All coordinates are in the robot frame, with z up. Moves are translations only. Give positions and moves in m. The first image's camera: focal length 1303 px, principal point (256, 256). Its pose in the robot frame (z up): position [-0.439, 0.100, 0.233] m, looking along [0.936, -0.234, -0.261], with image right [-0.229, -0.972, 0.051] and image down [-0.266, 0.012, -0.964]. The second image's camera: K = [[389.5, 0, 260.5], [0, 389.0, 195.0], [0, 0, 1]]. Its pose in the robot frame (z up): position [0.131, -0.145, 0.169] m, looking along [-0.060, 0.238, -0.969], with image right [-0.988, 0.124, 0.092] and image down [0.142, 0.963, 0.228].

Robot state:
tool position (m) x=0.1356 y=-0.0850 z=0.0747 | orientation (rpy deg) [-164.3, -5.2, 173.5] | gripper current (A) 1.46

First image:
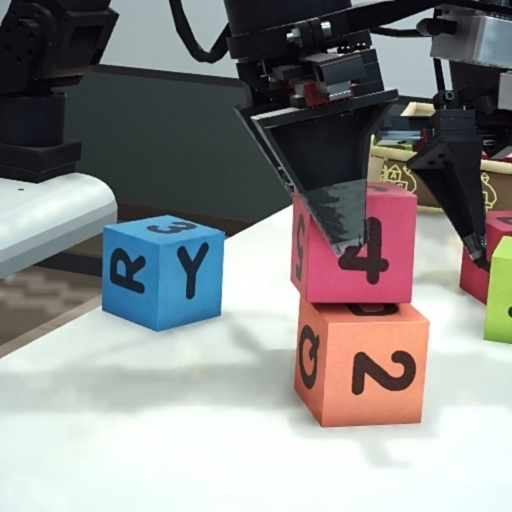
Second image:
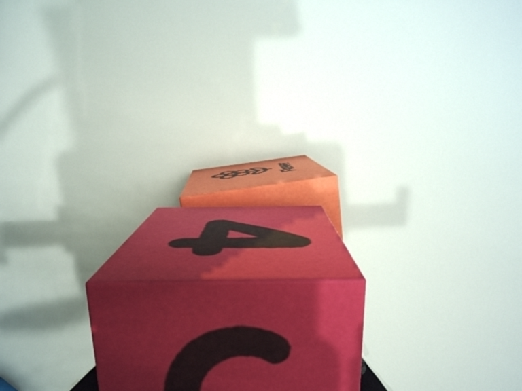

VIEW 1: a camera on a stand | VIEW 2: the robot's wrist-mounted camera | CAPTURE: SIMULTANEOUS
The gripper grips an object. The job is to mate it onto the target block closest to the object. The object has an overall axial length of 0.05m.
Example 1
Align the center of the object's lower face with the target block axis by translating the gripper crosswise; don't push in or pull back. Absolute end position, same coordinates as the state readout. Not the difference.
x=0.1257 y=-0.0894 z=0.0747
